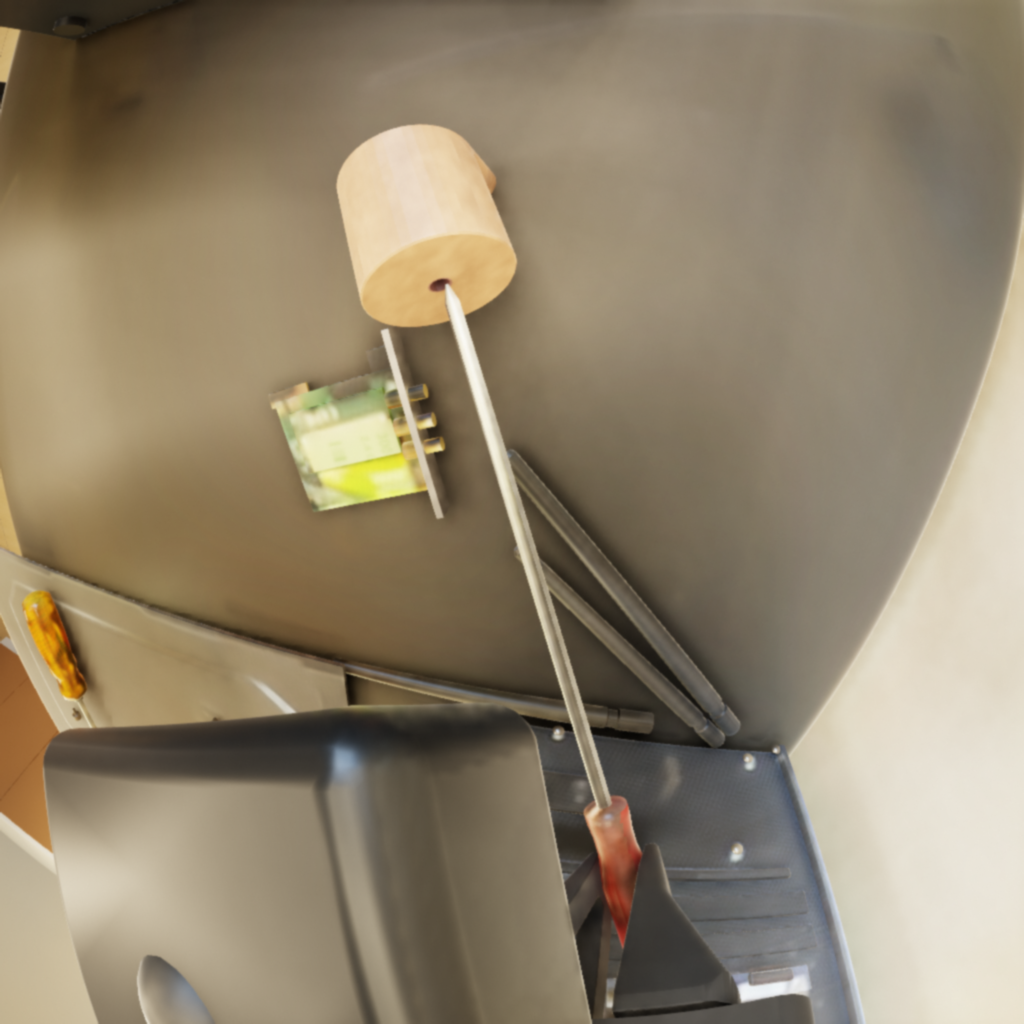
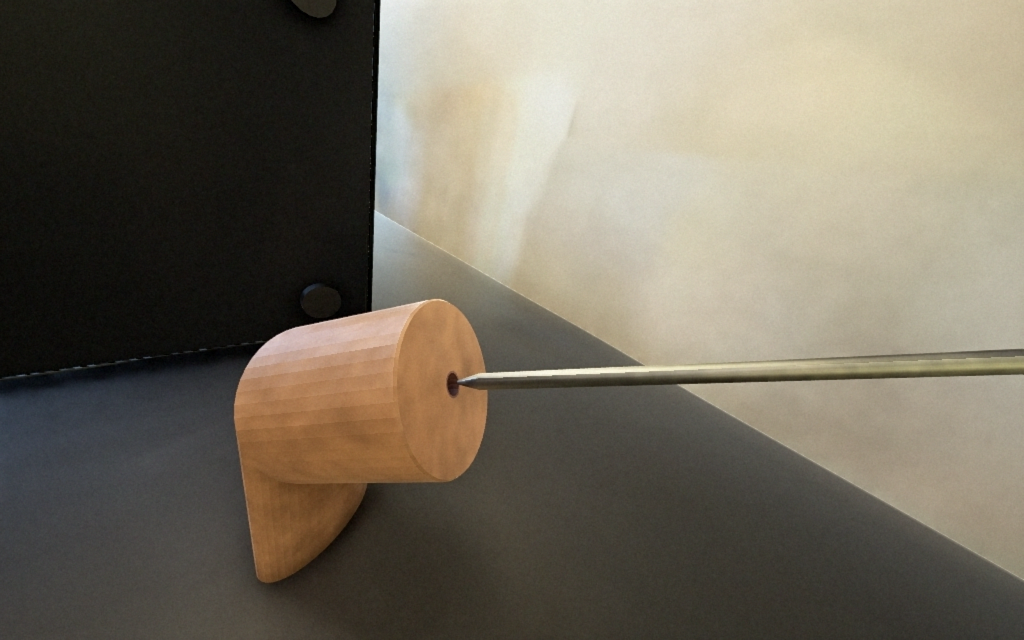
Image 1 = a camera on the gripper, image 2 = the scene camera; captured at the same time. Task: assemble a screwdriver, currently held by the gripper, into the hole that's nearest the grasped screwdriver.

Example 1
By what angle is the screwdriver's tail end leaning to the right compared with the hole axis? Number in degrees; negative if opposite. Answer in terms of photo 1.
-1
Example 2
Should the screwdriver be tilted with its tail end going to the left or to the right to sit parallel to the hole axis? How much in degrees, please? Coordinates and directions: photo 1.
1° right
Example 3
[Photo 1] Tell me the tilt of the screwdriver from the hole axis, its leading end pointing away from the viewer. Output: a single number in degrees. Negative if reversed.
-4
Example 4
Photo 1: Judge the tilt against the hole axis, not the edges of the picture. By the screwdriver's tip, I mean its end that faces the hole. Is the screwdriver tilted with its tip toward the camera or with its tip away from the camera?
It's tilted 4° with its tip toward the camera.
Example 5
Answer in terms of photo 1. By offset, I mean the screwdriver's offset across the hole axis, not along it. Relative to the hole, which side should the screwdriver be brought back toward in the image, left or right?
Left
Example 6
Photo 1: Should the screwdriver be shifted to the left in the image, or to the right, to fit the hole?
It should be shifted to the left.
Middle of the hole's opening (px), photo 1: [440, 285]
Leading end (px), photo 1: [446, 284]
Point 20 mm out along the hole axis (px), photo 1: [459, 347]
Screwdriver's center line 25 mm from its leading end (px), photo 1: [471, 366]
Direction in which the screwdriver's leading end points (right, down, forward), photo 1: [-0.29, -0.96, 0.05]
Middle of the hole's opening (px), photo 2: [453, 384]
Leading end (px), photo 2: [458, 382]
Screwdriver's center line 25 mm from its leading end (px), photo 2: [555, 378]
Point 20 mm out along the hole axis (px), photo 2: [529, 375]
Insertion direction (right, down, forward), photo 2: [-0.94, 0.16, 0.30]
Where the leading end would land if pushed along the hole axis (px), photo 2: [456, 382]
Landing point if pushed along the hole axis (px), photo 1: [446, 283]
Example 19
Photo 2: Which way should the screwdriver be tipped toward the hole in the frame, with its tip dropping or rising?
dropping
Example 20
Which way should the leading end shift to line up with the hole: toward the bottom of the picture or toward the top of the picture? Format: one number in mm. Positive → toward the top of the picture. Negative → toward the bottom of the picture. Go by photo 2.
-0.3
